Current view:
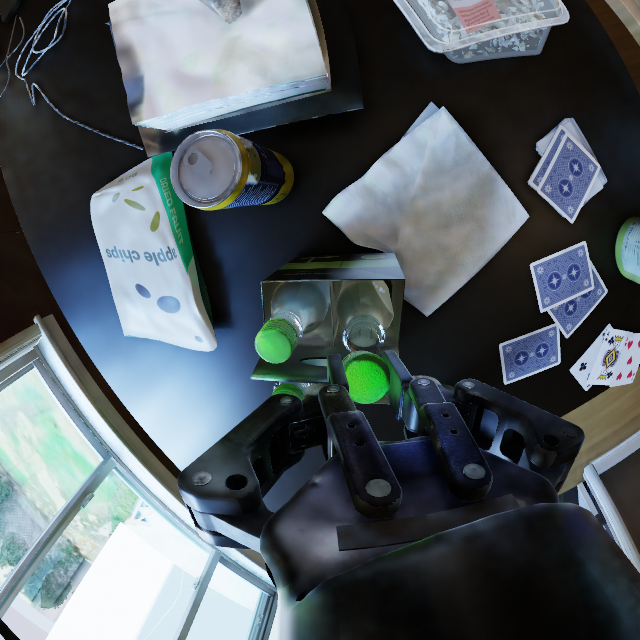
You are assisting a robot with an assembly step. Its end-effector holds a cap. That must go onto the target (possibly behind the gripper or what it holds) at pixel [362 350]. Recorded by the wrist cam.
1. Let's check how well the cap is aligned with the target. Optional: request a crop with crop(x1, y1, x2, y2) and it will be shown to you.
crop(310, 310, 410, 410)
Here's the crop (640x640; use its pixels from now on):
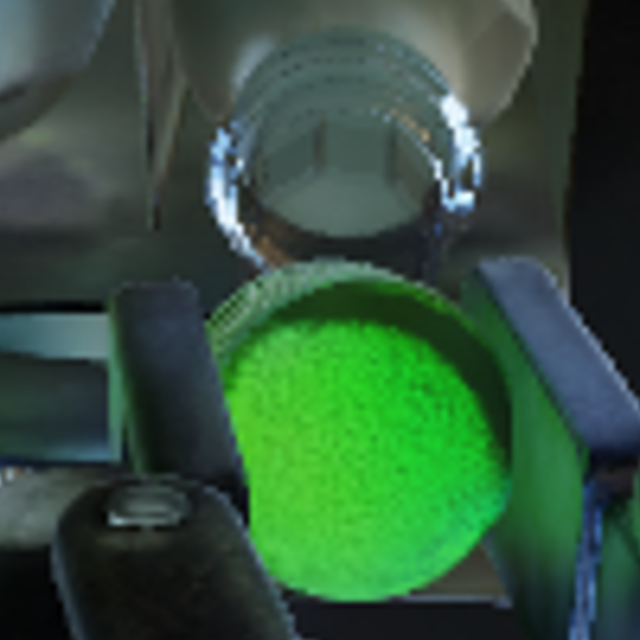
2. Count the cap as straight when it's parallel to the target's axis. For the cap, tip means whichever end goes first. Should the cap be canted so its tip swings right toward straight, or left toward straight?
Right
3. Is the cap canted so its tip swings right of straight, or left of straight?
Left
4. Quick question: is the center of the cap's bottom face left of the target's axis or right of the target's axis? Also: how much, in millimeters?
0.3 mm left
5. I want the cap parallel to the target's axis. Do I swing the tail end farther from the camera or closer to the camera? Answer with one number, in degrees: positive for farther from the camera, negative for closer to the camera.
+24
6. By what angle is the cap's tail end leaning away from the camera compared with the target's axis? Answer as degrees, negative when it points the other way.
-24
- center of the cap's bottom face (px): (326, 412)
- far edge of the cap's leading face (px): (328, 560)
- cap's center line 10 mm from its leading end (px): (348, 429)
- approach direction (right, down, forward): [0.15, -0.37, 0.92]
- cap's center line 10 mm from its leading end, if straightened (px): (321, 476)
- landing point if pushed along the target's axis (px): (335, 266)
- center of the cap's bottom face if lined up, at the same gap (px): (330, 406)
